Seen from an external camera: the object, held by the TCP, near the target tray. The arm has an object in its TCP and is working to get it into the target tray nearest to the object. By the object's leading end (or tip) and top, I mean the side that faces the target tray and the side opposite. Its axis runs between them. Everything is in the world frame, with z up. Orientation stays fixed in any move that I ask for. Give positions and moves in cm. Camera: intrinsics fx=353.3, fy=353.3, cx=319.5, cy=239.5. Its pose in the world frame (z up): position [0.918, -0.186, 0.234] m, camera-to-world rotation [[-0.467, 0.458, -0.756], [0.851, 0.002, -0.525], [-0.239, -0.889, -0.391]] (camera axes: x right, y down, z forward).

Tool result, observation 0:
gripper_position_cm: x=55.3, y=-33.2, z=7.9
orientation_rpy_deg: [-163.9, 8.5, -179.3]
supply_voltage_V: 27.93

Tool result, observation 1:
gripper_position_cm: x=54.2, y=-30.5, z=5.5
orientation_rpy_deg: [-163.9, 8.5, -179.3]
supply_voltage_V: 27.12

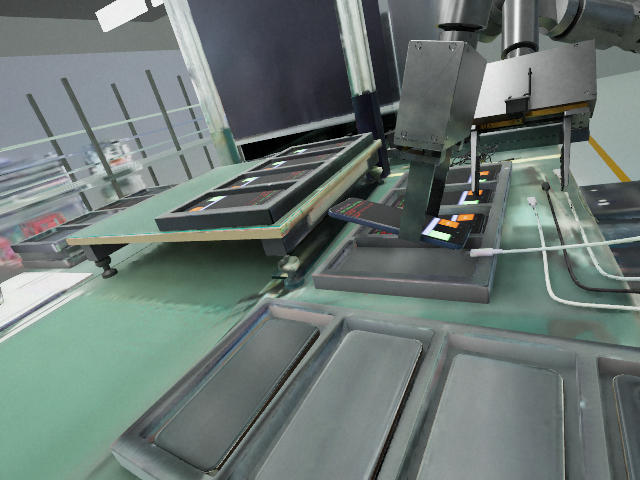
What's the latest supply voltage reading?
27.12 V
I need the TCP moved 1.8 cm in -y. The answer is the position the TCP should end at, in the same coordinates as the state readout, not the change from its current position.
x=54.2, y=-32.3, z=5.5
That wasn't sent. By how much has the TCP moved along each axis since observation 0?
x=-1.1, y=2.7, z=-2.4
